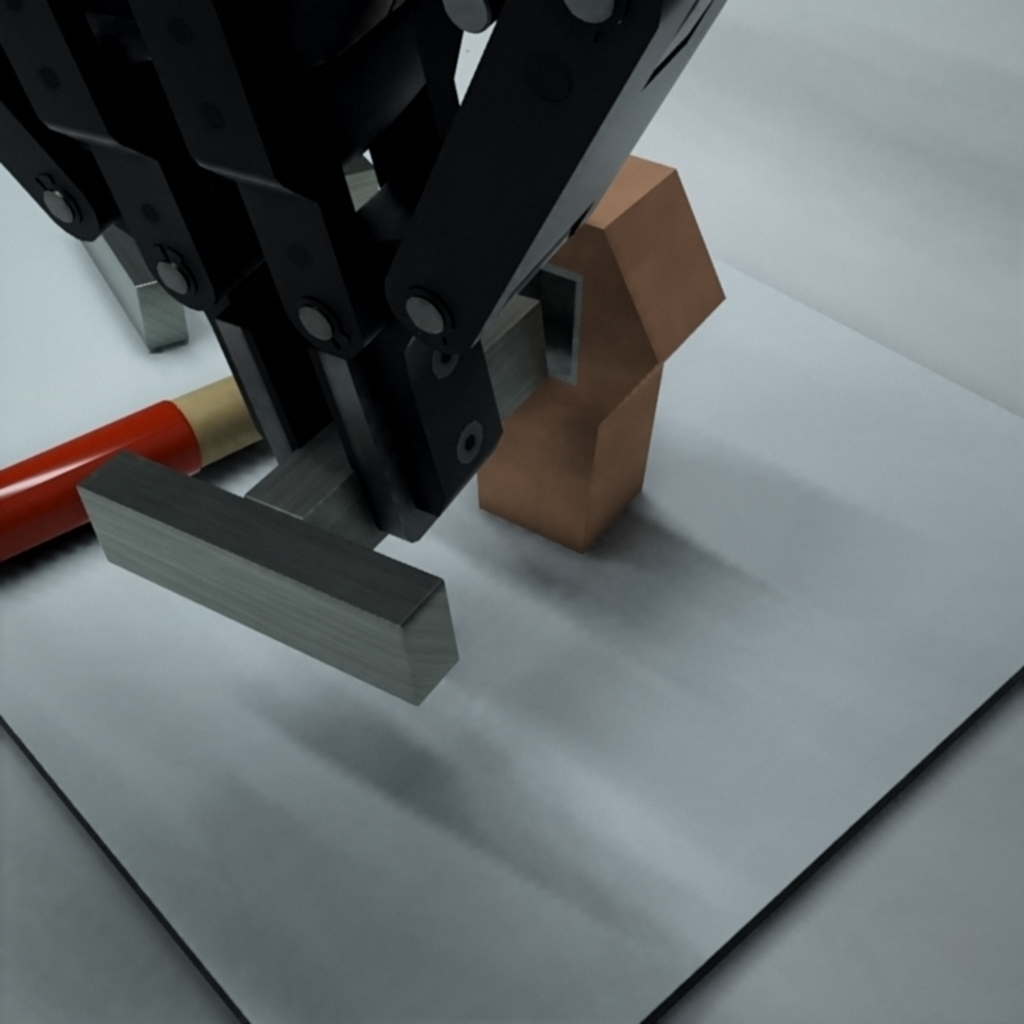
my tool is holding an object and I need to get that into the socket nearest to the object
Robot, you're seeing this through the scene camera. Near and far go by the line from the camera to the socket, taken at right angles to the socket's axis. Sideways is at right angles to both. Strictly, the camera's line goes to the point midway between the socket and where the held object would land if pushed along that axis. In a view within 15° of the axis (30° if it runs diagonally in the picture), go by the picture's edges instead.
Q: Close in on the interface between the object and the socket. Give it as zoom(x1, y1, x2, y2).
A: zoom(310, 190, 720, 600)
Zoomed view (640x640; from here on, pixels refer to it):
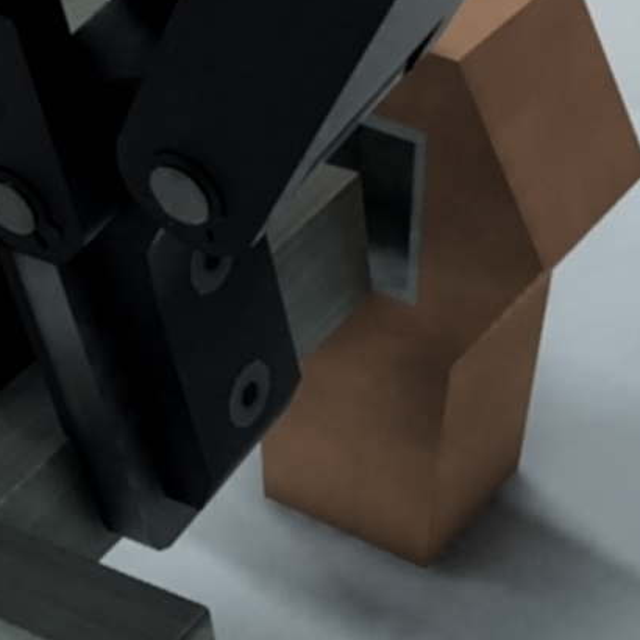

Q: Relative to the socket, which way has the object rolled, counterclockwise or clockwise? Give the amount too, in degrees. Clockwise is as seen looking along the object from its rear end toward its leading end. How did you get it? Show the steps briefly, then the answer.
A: Across its leading end, its midline runs from (283, 208) to (368, 232)
Matched to the socket, that would run from (283, 203) to (368, 236)
So it's rolled about 6° counterclockwise
Final answer: counterclockwise, 6 degrees

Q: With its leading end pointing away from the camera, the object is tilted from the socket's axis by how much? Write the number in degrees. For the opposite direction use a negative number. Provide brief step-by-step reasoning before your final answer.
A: If it were straight, the object would be seen about 46° from end-on
It's seen about 48° from end-on
Its rear end leans 48 - 46 = 2° away from the camera, so its leading end points towards the camera
Final answer: -2
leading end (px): (325, 220)
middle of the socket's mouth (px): (352, 197)
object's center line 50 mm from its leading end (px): (26, 496)
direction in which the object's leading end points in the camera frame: [0.55, -0.59, 0.59]
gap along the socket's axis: 5.6 mm
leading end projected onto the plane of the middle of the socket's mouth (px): (353, 196)
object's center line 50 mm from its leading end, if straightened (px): (25, 475)
